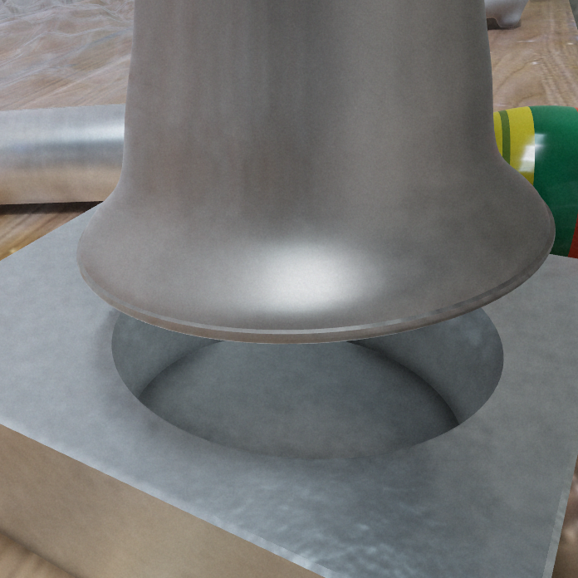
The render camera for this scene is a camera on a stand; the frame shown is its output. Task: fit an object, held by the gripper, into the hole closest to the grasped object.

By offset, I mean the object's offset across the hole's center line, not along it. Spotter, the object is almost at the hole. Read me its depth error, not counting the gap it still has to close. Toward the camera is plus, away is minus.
+6 mm
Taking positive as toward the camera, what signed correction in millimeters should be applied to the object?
-6 mm
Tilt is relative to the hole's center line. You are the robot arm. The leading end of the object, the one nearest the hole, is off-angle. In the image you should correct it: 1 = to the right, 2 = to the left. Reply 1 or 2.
2
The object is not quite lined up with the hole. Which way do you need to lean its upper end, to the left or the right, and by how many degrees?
To the right, 4°
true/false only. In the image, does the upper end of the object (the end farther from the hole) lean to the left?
true
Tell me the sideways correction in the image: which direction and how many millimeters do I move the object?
Right, 1 mm
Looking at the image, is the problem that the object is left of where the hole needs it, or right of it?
It's left of it.
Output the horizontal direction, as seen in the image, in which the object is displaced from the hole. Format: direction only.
left
